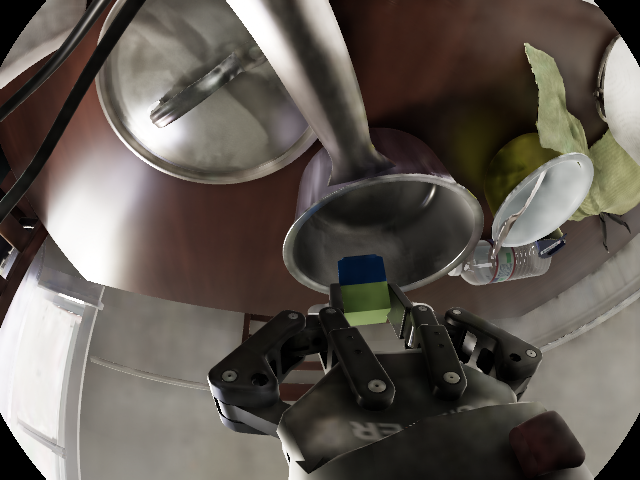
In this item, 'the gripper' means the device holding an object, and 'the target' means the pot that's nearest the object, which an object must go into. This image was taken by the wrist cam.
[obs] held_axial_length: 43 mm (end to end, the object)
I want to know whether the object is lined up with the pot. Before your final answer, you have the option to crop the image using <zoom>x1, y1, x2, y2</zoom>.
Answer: <zoom>130, 70, 490, 430</zoom>
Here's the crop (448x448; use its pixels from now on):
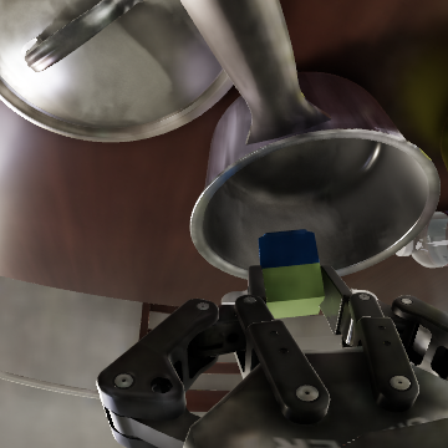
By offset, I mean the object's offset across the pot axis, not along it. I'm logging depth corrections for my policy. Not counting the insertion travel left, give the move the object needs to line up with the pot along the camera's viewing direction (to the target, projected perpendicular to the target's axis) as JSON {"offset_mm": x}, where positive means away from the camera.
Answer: {"offset_mm": -4}
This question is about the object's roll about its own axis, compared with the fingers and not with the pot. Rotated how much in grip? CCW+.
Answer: +9°
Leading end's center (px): (285, 241)
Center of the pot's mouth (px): (319, 228)
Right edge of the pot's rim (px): (427, 207)
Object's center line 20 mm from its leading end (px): (289, 271)
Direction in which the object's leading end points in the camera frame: [-0.03, -0.81, 0.58]
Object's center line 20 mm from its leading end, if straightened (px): (289, 271)
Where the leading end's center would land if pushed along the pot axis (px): (284, 238)
